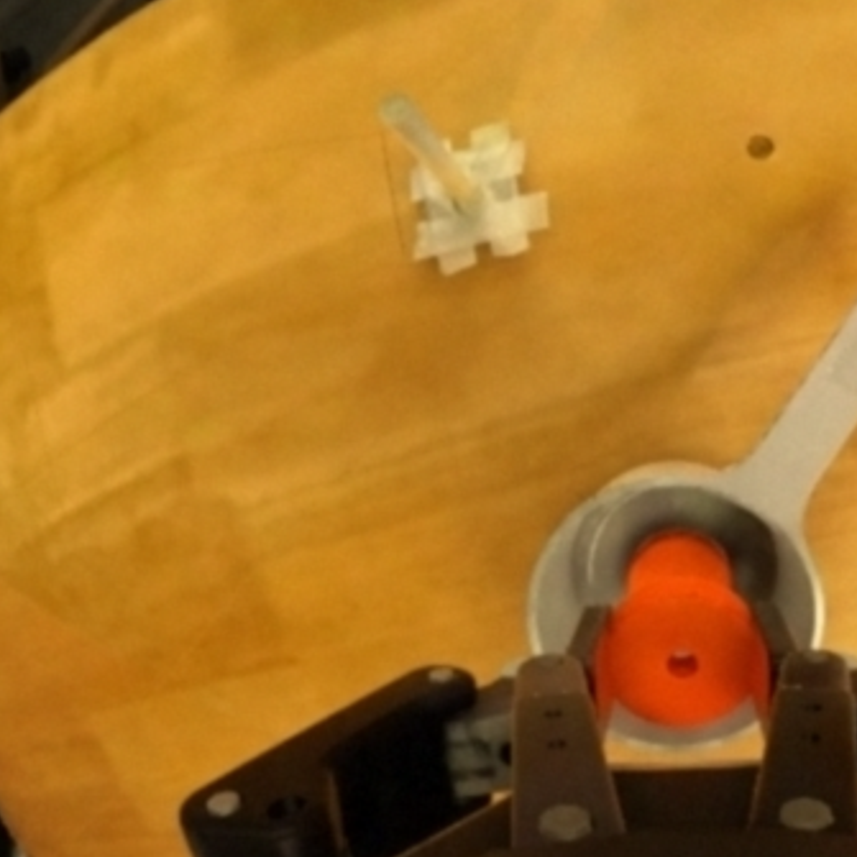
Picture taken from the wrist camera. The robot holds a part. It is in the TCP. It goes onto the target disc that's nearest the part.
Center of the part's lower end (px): (681, 643)
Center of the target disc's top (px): (679, 585)
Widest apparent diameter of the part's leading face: 153 px
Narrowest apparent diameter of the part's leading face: 130 px
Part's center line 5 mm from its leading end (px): (681, 654)
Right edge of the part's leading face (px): (757, 639)

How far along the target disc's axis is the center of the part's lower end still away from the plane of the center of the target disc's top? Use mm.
Can't tell exactly from this far: roughly 57 to 83 mm. A closer look would help.
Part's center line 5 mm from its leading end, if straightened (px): (681, 652)
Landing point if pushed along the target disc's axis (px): (676, 551)

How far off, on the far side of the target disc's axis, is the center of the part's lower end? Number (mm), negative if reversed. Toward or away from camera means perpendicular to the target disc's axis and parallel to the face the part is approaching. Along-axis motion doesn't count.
-12.2

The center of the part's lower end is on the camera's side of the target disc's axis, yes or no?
Yes
